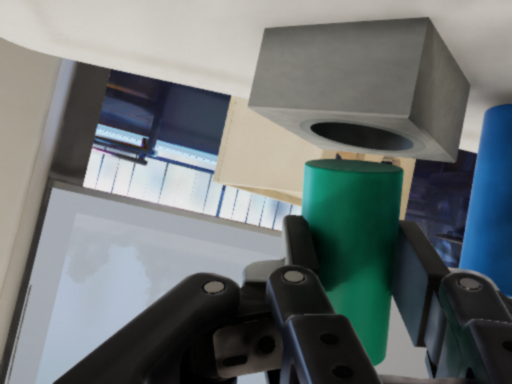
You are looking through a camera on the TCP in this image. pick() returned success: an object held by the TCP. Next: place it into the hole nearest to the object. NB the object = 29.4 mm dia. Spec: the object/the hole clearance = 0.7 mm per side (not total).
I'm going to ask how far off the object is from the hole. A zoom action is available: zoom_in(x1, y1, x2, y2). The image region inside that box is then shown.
zoom_in(170, 40, 480, 350)
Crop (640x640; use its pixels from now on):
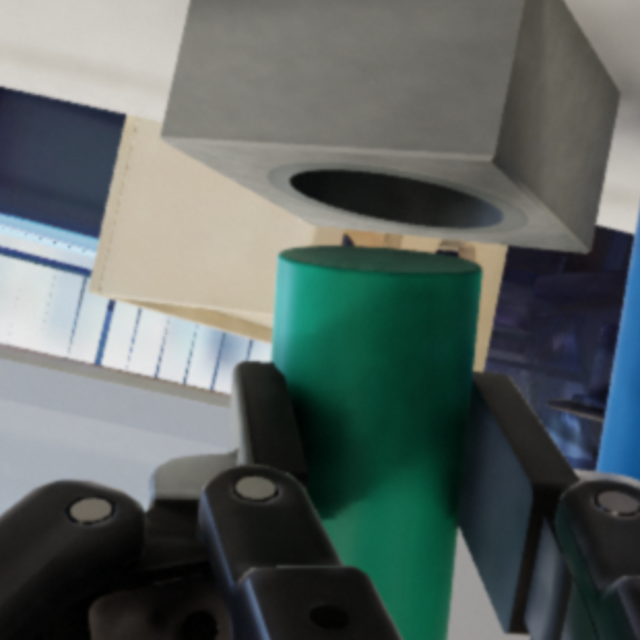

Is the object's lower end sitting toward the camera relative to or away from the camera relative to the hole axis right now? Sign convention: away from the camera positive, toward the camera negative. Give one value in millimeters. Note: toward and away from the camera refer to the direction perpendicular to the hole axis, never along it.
2.2

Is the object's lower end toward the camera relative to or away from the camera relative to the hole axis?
Away

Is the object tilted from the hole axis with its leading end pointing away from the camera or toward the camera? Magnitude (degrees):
16° toward

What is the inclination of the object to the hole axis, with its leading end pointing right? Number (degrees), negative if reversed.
-7

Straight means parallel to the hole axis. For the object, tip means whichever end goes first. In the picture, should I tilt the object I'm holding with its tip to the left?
No

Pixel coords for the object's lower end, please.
(378, 258)

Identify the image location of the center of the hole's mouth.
(394, 200)

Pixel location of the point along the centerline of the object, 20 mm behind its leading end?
(368, 391)

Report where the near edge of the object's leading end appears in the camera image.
(379, 272)

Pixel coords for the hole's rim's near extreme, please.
(399, 176)

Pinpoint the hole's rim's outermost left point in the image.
(289, 182)

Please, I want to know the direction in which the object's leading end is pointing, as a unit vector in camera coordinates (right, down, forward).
[0.05, -0.98, -0.18]

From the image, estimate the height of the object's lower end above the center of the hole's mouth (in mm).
8.3

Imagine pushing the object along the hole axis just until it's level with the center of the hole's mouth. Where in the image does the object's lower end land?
(390, 203)
